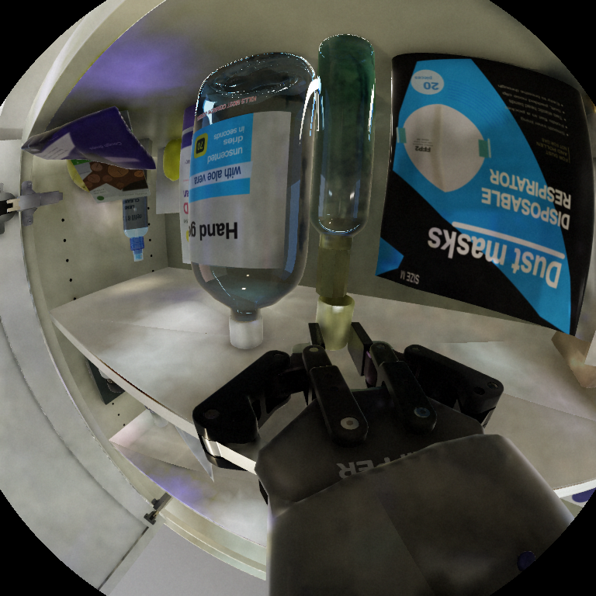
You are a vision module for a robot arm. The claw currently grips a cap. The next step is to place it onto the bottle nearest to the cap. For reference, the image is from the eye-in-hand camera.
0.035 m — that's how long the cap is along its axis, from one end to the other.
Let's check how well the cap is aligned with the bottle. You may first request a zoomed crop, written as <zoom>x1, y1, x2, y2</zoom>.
<zoom>260, 270, 360, 370</zoom>
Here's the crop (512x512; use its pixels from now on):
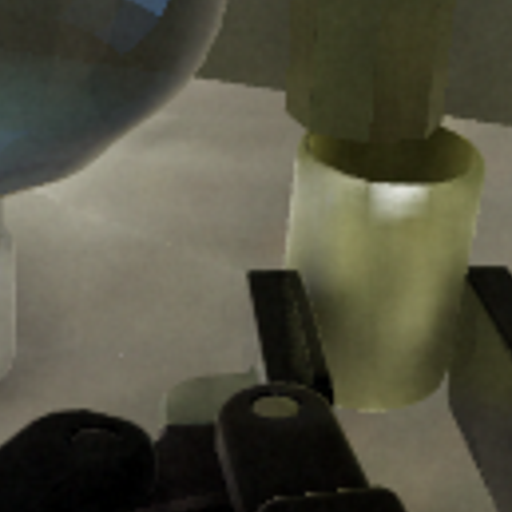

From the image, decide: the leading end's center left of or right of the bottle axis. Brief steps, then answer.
Leading end at (392, 147), bottle at (364, 116)
Gap along the axis ≈ 3.0 mm
Pushed straight on, it lands at (394, 125)
Its miss has a component of 31.4 px right
Scale that way ≈ 7.65 px/mm
Offset = 31.4 / 7.65 = 4.1 mm
=> Right

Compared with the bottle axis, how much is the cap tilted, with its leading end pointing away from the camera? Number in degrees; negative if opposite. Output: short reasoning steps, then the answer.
Leading end at (392, 147)
30 mm back along its center line: (369, 339)
If it were straight, that would be at (371, 348)
The difference has a component of 8.3 px farther from the camera
At about 3.43 px/mm, that's 8.3 / 3.43 = 2.4 mm
Its tail end leans asin(2.4 / 30) = 5° that way, so its leading end points closer to the camera
=> -5

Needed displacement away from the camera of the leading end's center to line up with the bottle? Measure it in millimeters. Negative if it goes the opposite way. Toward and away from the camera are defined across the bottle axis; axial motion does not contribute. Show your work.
Leading end at (392, 147), bottle at (364, 116)
Gap along the axis ≈ 3.0 mm
Pushed straight on, it lands at (394, 125)
Its miss has a component of 6.4 px closer to the camera
Scale that way ≈ 2.45 px/mm
Offset = 6.4 / 2.45 = 2.6 mm
=> 2.6

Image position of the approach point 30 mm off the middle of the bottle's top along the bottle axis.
(345, 318)

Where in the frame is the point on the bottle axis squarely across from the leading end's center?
(362, 137)
